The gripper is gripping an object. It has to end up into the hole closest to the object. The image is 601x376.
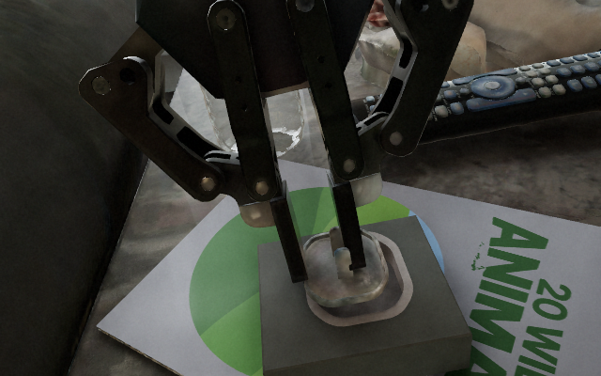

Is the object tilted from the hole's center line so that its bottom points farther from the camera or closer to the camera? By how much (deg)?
0 deg
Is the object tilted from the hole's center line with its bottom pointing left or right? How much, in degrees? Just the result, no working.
right, 1 deg
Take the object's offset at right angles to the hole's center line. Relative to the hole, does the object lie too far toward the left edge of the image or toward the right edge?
It lies too far toward the left edge.
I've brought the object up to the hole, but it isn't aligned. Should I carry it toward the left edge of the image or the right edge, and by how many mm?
The right edge, 4 mm
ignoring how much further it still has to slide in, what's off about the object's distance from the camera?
it's too close
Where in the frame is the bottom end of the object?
(343, 267)
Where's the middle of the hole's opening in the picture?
(355, 274)
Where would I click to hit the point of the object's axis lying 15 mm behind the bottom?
(339, 241)
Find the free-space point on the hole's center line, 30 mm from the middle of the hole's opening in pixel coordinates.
(348, 221)
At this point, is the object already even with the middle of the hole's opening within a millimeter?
no
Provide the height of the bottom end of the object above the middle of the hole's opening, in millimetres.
7 mm
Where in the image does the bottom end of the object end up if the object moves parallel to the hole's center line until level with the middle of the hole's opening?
(344, 279)
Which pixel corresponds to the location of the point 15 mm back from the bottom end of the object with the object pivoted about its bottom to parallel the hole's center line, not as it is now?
(339, 241)
